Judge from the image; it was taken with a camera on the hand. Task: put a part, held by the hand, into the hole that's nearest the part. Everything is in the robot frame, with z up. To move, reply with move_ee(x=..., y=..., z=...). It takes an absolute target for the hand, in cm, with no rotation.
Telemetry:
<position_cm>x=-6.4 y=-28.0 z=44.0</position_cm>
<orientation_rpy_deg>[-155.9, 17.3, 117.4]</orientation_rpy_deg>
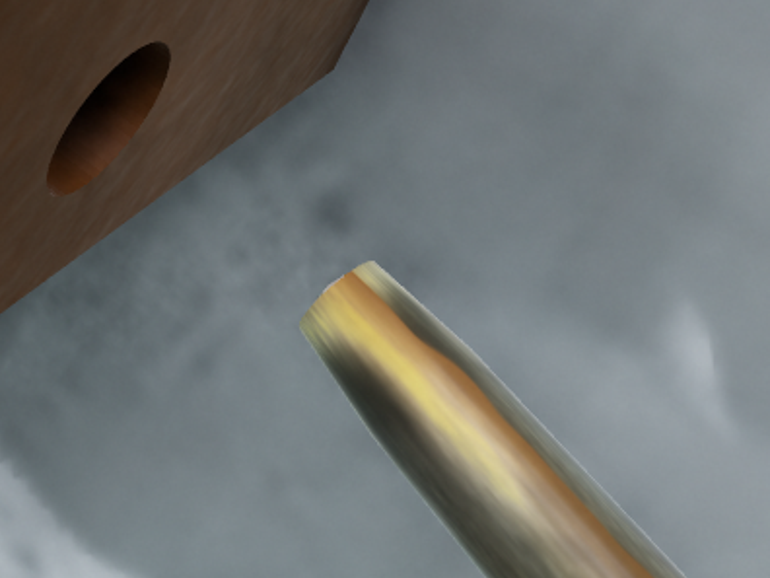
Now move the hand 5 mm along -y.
move_ee(x=-6.4, y=-28.5, z=44.0)
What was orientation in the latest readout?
[-155.9, 17.3, 117.4]
